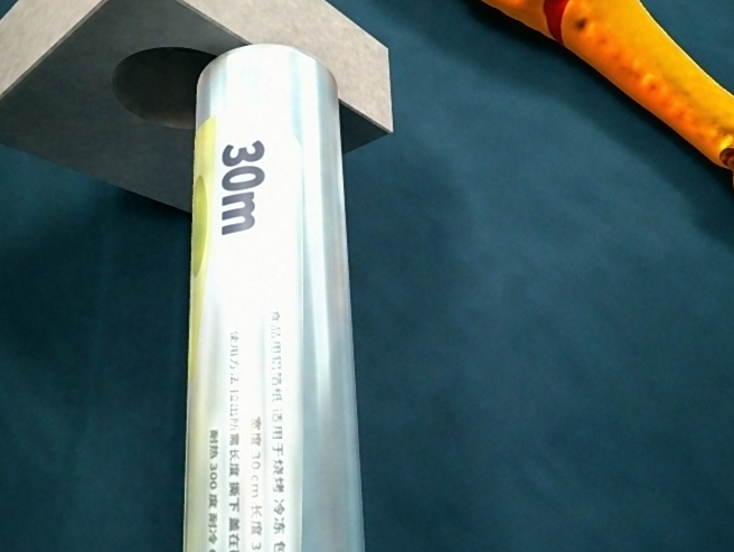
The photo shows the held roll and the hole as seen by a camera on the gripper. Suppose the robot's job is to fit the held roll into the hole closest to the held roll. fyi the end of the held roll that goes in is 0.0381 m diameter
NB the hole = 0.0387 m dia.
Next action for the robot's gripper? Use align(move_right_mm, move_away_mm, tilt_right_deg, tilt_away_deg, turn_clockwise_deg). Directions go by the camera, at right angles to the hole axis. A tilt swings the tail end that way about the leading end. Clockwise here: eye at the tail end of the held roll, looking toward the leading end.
align(-23.0, 6.6, -1, 1, 0)
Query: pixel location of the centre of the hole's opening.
[182, 92]
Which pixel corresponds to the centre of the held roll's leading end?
[267, 85]
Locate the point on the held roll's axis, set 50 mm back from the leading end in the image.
[270, 256]
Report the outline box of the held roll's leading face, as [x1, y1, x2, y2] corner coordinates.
[199, 40, 335, 122]
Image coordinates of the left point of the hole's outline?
[110, 87]
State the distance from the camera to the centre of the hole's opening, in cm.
19.5 cm
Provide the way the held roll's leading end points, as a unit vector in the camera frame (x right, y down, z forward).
[-0.03, -0.94, 0.34]
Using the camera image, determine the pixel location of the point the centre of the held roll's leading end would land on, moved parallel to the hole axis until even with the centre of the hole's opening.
[267, 83]
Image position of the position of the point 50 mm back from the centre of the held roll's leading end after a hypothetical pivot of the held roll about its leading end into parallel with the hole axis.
[266, 257]
